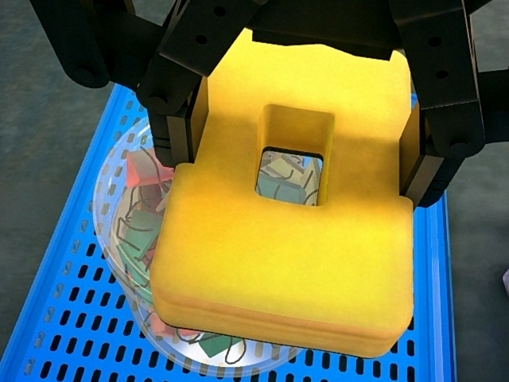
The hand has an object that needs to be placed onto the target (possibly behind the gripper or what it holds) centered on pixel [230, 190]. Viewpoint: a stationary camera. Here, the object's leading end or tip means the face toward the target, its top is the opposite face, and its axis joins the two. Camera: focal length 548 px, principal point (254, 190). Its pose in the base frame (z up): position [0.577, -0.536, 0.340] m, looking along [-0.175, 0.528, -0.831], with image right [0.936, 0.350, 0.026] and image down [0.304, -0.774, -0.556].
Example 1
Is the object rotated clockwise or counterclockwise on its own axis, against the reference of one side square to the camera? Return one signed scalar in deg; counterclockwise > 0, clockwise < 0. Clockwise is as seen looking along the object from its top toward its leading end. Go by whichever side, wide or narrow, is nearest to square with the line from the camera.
+1.6
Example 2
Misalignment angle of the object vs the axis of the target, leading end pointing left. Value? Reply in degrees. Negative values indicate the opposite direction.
+1.3
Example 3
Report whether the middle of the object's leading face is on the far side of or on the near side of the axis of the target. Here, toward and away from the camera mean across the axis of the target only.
near side
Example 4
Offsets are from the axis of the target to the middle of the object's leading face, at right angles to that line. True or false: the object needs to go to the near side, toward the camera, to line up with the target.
False
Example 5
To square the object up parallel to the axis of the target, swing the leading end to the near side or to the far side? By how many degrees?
1.6° to the far side
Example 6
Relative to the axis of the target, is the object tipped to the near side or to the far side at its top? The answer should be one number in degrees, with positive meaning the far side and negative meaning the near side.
+1.6
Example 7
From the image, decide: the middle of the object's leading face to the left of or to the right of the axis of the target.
right
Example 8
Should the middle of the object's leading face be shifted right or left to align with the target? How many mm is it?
21.5 mm left
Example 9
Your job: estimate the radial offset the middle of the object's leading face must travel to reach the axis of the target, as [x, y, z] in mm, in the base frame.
[-21.3, -4.0, 0.0]
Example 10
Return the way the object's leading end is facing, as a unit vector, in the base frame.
[-0.01, -0.03, -1.00]
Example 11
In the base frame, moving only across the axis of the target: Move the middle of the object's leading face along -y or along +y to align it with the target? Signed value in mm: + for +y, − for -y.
-4.0
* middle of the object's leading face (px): (291, 193)
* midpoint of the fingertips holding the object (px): (294, 177)
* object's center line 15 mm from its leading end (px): (295, 167)
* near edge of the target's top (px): (217, 322)
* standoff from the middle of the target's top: 4.2 mm
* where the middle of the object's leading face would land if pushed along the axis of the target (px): (290, 199)
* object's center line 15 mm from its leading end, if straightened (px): (294, 168)
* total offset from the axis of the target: 21.6 mm
